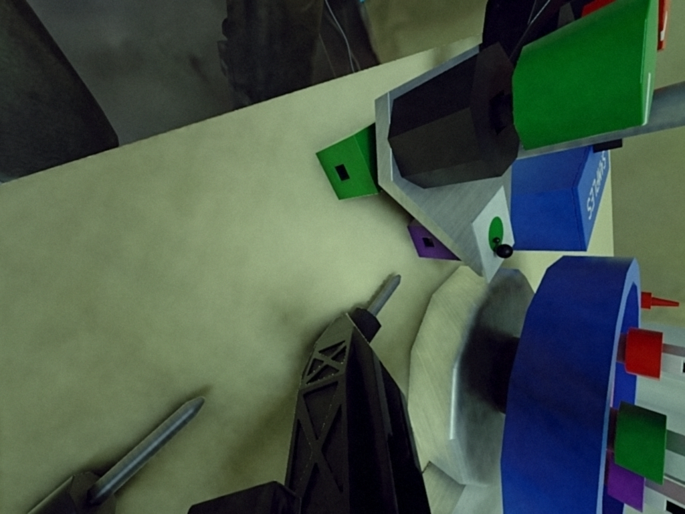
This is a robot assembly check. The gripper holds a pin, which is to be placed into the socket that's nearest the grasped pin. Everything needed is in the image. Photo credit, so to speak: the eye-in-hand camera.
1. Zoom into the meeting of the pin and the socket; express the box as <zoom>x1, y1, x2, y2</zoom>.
<zoom>340, 200, 460, 320</zoom>
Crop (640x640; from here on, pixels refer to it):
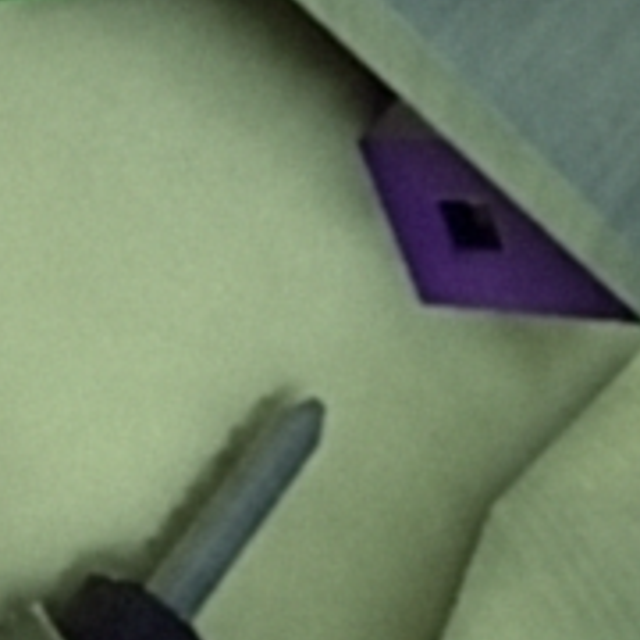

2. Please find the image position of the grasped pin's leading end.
(318, 402)

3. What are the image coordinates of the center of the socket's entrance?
(468, 228)

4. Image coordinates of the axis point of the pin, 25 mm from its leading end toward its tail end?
(178, 593)

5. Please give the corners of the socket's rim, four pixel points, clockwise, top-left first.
(432, 203), (485, 203), (504, 253), (451, 252)

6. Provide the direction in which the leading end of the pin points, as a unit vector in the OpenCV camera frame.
[0.61, -0.64, 0.47]

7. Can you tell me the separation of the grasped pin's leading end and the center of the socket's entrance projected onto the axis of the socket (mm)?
25 mm

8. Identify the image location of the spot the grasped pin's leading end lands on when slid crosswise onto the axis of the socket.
(331, 381)

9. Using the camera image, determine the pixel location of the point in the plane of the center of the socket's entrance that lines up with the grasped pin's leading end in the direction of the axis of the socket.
(452, 251)

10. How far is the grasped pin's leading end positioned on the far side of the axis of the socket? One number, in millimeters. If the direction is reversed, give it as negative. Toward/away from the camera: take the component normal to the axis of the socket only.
4

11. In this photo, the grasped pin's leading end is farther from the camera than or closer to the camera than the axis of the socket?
farther

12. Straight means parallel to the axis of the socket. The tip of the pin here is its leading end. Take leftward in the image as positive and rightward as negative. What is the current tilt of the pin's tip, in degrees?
4.4°
